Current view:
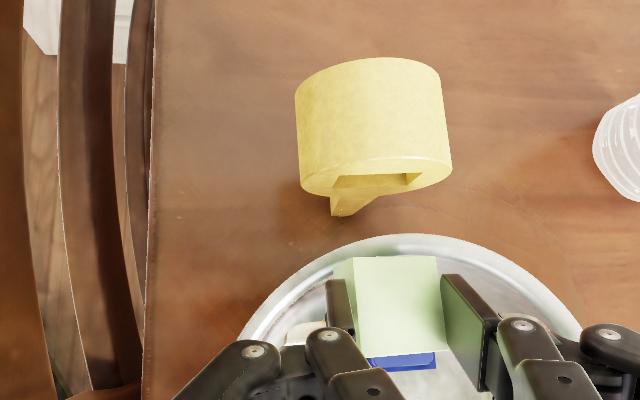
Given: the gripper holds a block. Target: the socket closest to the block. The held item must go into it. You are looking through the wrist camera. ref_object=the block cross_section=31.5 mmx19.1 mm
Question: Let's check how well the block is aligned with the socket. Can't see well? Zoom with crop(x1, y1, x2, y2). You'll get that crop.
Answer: crop(130, 40, 490, 400)
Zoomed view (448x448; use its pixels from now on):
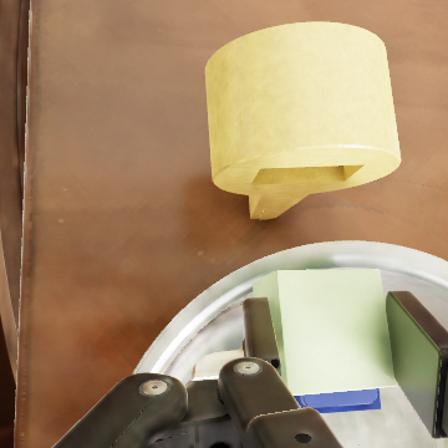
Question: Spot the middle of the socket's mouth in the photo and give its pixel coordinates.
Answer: [305, 175]
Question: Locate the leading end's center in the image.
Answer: [314, 275]
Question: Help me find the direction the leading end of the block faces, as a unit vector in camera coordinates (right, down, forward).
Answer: [-0.07, -0.96, 0.29]
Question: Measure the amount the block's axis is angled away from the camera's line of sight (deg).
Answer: 81
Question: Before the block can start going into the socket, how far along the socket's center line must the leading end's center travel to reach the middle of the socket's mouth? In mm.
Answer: 32.8 mm
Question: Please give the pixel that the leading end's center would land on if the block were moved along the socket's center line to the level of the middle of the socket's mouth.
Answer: [303, 165]
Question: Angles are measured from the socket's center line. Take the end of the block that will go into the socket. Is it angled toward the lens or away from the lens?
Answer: Away from the lens
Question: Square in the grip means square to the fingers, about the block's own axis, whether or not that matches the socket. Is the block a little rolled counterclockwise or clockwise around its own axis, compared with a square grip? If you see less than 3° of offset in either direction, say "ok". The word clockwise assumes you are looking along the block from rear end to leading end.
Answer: Clockwise
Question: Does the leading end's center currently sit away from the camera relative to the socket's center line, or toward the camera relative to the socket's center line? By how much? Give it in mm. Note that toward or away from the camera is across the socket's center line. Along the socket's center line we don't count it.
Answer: 12.7 mm toward
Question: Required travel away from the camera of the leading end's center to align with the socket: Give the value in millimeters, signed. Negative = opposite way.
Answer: 12.7
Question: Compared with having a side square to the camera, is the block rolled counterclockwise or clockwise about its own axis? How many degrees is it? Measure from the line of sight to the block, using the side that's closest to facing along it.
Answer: 27° clockwise
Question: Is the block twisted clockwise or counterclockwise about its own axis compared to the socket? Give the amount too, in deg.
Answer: 11° clockwise
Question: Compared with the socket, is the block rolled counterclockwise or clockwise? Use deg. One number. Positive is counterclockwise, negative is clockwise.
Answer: -11
